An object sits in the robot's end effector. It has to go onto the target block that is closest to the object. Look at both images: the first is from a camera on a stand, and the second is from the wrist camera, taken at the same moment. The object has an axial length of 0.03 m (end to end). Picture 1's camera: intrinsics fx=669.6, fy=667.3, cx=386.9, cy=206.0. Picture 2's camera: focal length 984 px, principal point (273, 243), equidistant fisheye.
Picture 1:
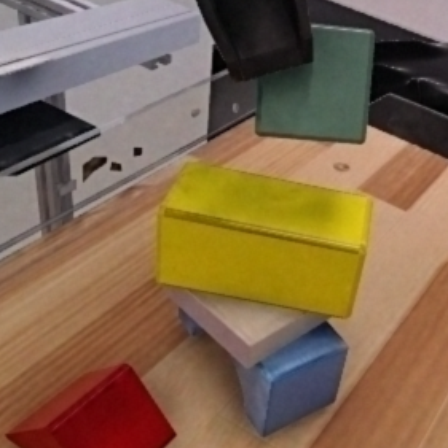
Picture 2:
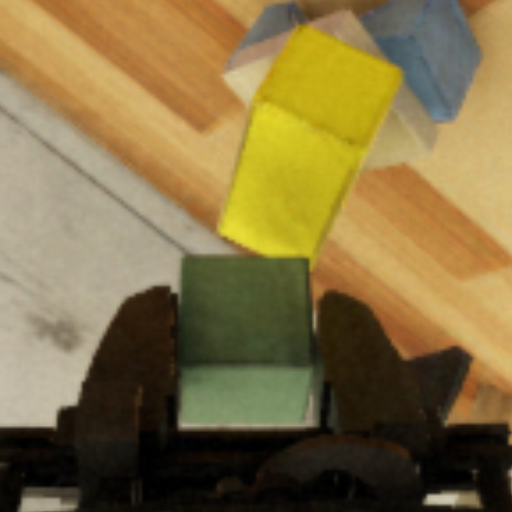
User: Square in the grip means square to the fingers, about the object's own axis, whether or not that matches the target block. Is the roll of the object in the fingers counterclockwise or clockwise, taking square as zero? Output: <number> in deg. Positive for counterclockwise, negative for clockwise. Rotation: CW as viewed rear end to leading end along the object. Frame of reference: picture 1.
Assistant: -1
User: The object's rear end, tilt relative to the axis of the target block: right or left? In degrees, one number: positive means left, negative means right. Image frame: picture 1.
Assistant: 4
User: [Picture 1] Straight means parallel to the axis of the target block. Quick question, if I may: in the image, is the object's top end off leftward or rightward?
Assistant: It is off 4° leftward.
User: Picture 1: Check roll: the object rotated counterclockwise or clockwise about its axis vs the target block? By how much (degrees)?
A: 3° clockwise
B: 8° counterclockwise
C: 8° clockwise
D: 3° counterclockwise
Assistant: B
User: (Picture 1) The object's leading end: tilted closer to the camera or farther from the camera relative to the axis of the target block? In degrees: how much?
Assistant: 25° closer
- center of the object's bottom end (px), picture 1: (308, 136)
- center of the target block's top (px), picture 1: (272, 201)
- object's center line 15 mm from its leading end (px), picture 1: (312, 82)
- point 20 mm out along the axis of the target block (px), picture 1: (280, 144)
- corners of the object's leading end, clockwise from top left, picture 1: (257, 128), (354, 136), (366, 145), (254, 136)
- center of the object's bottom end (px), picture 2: (242, 288)
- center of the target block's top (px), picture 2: (281, 198)
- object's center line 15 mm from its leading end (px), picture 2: (244, 342)
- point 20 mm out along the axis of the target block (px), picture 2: (248, 260)
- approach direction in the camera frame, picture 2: [0.39, -0.75, 0.53]
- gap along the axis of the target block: 23.6 mm
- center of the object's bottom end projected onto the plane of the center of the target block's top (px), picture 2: (281, 216)
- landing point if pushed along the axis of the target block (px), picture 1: (297, 203)
